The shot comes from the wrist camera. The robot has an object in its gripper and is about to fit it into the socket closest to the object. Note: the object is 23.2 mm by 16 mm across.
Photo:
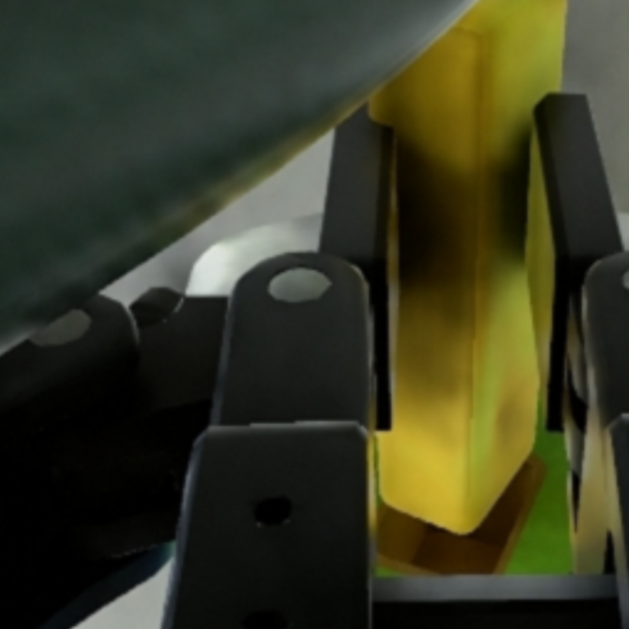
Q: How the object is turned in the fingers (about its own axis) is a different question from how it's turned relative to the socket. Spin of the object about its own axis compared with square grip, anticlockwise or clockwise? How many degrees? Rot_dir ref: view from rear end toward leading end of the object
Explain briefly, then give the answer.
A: Across its leading end, its midline runs from (413, 461) to (504, 495)
Square in the fingers, that would run from (406, 478) to (509, 477)
So it's rolled about 29° clockwise
=> Clockwise, 29°

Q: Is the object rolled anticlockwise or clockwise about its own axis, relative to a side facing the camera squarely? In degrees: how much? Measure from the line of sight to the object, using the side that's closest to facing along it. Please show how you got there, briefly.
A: Across its leading end, its midline runs from (413, 461) to (504, 495)
Square to the camera, that would run from (406, 477) to (509, 479)
So it's rolled about 27° clockwise
=> Clockwise, 27°

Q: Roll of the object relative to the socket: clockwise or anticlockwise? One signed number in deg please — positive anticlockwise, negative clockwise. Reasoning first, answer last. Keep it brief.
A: Across its leading end, its midline runs from (413, 461) to (504, 495)
Matched to the socket, that would run from (410, 465) to (507, 490)
So it's rolled about 8° clockwise
=> -8

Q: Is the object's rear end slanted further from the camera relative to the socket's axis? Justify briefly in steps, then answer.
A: If it were straight, the object would be seen about 45° from end-on
It's seen about 47° from end-on
Its rear end leans 47 - 45 = 2° further from the camera, so its leading end points nearer to the camera
=> Yes

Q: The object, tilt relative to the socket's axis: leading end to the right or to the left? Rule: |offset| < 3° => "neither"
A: neither

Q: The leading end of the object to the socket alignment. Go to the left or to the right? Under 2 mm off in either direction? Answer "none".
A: none

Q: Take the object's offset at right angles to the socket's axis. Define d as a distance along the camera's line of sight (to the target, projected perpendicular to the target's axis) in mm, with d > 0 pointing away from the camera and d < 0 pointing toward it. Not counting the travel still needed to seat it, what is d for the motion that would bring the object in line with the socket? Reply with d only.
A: -3.0

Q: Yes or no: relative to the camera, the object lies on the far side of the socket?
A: Yes

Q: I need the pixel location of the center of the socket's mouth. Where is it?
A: (456, 505)

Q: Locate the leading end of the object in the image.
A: (458, 478)

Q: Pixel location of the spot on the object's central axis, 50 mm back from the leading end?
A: (465, 175)

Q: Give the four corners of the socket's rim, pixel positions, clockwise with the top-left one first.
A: (429, 434), (541, 463), (487, 587), (363, 551)

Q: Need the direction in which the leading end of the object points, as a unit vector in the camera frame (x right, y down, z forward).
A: [-0.03, 0.83, 0.55]

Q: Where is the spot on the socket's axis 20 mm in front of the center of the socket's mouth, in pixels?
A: (458, 401)

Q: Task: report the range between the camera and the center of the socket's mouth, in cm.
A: 17.1 cm

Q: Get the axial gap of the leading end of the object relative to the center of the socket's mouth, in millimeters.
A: 2.7 mm

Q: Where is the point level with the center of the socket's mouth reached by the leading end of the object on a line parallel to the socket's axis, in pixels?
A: (457, 491)

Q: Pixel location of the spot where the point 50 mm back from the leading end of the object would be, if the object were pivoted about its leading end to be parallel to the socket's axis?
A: (465, 181)
